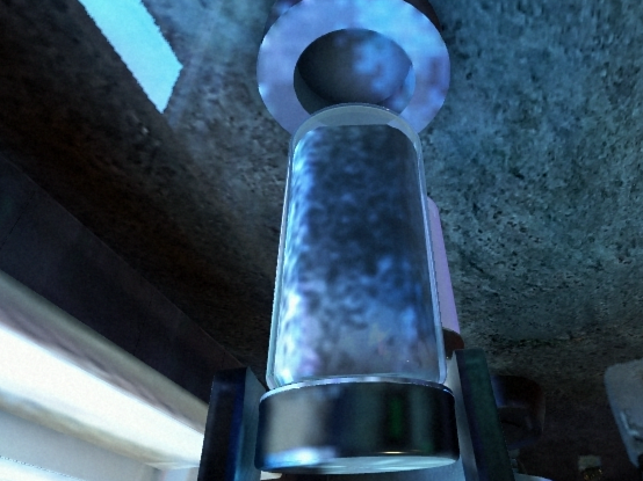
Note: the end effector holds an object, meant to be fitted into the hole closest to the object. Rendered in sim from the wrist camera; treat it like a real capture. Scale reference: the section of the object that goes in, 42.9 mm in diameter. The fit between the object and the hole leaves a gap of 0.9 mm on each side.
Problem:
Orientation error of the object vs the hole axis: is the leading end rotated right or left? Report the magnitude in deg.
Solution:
1° right
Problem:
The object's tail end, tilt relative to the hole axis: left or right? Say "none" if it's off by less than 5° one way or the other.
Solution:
none
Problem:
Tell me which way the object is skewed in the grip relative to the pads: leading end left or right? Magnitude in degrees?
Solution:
3° right
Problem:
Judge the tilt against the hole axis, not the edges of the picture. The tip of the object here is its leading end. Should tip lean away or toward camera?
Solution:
away
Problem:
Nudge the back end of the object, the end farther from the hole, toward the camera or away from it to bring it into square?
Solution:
Toward the camera
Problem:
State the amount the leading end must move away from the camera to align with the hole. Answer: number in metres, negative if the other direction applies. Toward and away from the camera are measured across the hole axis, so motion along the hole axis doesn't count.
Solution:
-0.0032
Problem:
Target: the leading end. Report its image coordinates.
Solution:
[355, 145]
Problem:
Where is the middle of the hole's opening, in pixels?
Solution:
[354, 84]
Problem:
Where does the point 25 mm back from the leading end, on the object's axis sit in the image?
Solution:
[356, 209]
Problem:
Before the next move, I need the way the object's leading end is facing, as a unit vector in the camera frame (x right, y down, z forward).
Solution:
[-0.04, -0.82, 0.57]
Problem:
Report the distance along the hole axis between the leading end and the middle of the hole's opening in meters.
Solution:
0.0297 m
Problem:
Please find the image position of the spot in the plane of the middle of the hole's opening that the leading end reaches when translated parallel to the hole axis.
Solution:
[354, 91]
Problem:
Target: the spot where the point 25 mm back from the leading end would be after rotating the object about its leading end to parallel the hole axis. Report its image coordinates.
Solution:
[357, 202]
